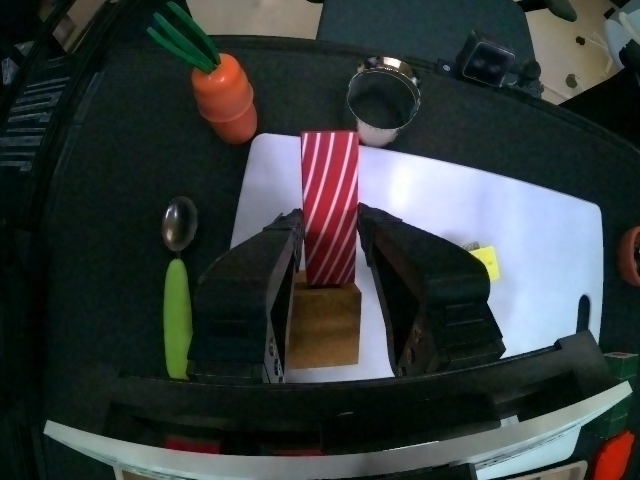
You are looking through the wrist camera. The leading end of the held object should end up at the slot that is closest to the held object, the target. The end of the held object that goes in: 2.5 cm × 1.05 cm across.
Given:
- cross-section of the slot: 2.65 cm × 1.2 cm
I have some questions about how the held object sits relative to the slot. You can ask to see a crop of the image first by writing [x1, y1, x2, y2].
[180, 100, 430, 350]
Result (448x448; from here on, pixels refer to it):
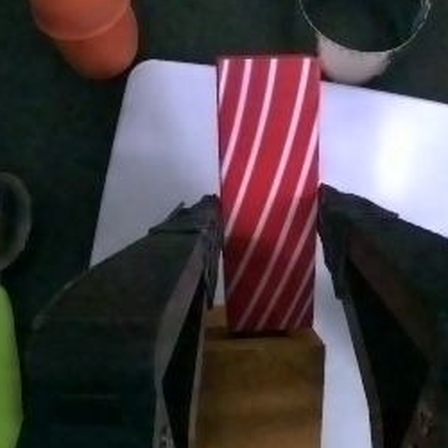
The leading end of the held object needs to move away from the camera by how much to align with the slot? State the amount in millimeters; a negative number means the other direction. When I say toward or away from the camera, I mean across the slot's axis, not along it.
5
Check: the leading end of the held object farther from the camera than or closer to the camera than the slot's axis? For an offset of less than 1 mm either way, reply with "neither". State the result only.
closer
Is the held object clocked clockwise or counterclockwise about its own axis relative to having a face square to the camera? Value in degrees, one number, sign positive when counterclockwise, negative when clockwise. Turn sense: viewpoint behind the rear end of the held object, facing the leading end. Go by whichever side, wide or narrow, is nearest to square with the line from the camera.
8
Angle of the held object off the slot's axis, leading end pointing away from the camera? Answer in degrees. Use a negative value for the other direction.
13
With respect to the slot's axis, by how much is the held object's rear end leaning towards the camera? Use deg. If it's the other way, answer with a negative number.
13
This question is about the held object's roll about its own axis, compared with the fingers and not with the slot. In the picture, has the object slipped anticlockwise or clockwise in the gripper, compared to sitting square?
anticlockwise
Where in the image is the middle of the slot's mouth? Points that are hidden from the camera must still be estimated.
[243, 331]
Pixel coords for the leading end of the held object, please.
[268, 322]
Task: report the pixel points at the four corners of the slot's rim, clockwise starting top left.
[199, 326], [282, 323], [290, 336], [201, 340]
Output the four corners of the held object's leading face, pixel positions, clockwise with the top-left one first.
[224, 315], [306, 310], [313, 328], [227, 335]
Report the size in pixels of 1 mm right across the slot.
3.3
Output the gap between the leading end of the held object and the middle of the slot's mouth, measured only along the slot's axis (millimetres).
5 mm
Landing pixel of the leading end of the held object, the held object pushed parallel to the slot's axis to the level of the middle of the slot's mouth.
[268, 337]
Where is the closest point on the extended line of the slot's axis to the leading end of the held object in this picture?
[243, 316]
